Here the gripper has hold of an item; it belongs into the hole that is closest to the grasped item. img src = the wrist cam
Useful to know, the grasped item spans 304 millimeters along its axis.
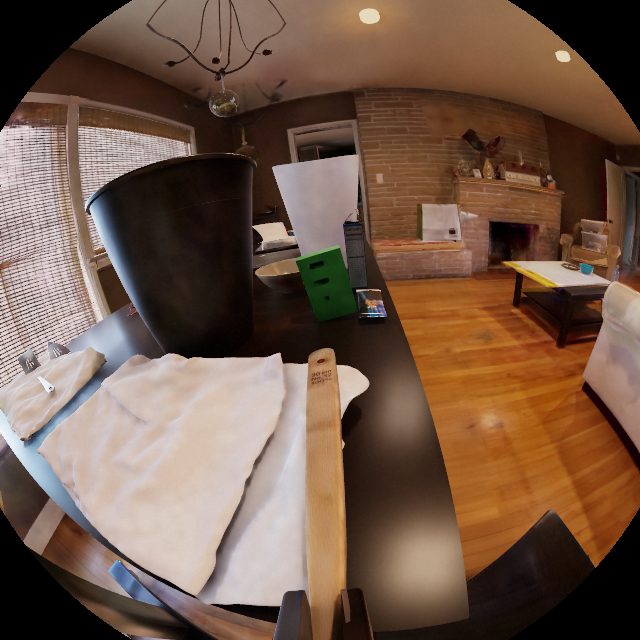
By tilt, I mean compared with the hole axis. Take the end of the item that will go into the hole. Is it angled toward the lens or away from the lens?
Away from the lens

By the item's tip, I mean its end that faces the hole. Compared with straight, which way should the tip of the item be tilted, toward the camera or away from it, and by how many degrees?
Toward the camera, 4°

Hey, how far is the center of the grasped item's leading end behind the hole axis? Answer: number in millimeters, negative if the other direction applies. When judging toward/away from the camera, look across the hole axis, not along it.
3.1
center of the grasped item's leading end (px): x=321, y=352
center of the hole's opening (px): x=321, y=282

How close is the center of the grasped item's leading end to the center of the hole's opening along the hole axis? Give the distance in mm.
Can't tell exactly from this far: roughly 180 to 221 mm. A closer look would help.
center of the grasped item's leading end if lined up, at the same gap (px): x=324, y=349
